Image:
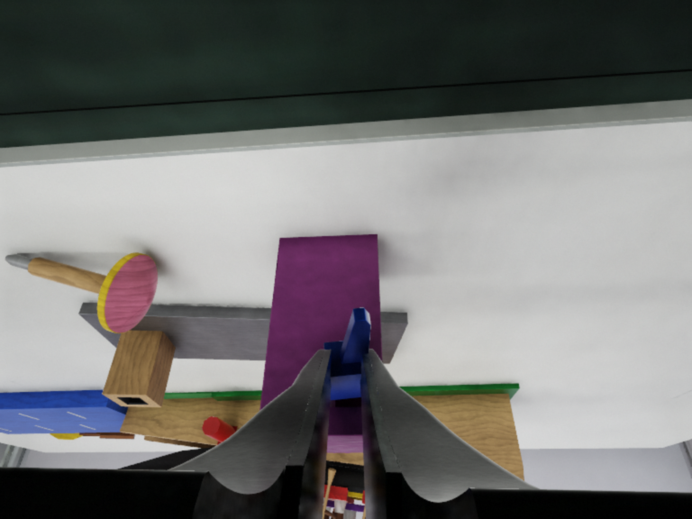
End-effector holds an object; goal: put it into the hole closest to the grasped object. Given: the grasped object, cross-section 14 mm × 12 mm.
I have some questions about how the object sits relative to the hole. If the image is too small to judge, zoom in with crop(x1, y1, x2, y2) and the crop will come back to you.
crop(300, 320, 420, 440)
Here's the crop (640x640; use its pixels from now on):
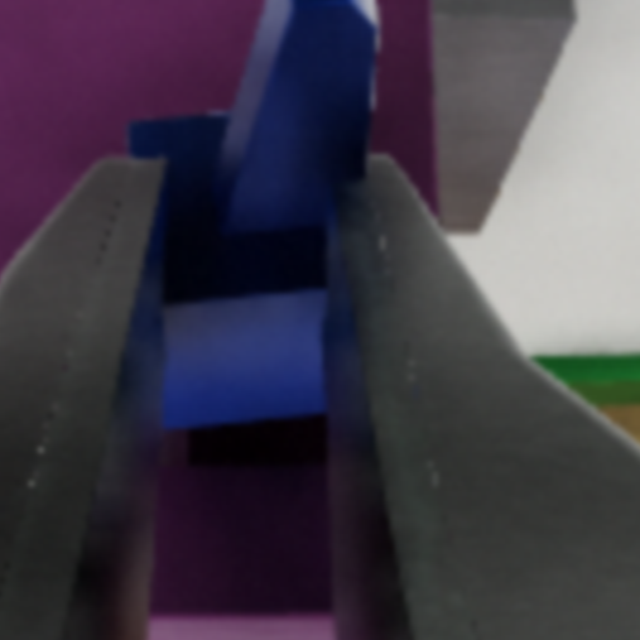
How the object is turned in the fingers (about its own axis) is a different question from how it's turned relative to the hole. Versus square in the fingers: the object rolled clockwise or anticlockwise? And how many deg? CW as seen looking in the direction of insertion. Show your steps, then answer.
Across its leading end, its midline runs from [154, 345] to [350, 325]
Square in the fingers, that would run from [154, 334] to [351, 337]
So it's rolled about 7° anticlockwise
Answer: 7° anticlockwise
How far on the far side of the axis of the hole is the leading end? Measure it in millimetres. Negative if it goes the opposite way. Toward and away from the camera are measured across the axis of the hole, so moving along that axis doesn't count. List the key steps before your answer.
Leading end at [252, 335], hole at [258, 361]
Gap along the axis ≈ 0.7 mm
Pushed straight in, it lands at [253, 338]
Its miss has a component of 23.0 px further from the camera
Scale that way ≈ 14.03 px/mm
Offset = 23.0 / 14.03 = 1.6 mm
Answer: 1.6
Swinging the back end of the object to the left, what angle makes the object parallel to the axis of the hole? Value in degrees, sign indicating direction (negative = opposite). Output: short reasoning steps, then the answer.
Leading end at [252, 335]
50 mm back along its center line: [240, 44]
If it were straight, that would be at [181, 57]
The difference has a component of 59.7 px to the right
At about 19.1 px/mm, that's 59.7 / 19.1 = 3.1 mm
Its back end leans asin(3.1 / 50) = 4° that way, so its leading end points to the left
Answer: 4
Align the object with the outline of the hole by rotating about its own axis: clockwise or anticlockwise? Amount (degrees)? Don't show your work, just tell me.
6° clockwise
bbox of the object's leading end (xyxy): [148, 244, 360, 431]
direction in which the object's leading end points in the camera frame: [0.02, 0.55, 0.83]
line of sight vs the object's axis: 17°
